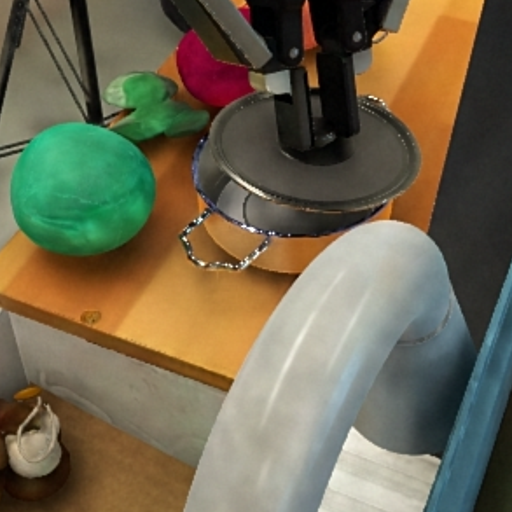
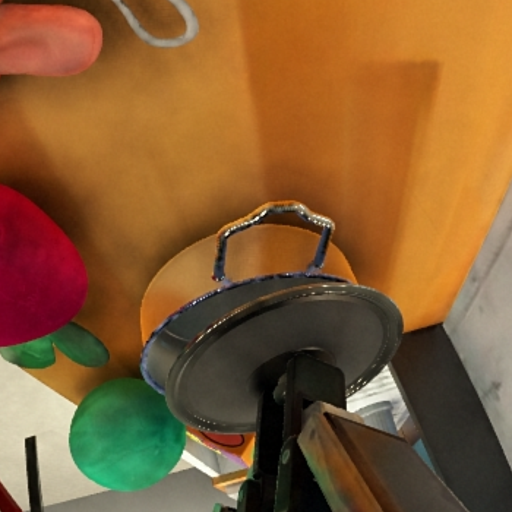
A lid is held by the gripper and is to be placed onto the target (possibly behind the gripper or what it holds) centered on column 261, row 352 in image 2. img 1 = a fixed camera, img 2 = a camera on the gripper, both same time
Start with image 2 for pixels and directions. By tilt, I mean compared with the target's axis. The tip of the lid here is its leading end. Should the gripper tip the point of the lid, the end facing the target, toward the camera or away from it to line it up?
Toward the camera

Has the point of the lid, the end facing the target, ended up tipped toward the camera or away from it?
Away from it

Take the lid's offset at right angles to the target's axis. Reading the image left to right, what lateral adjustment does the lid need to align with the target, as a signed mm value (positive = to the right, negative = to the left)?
-8.5 mm

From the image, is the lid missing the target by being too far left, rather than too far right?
No

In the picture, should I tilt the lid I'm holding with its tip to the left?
No
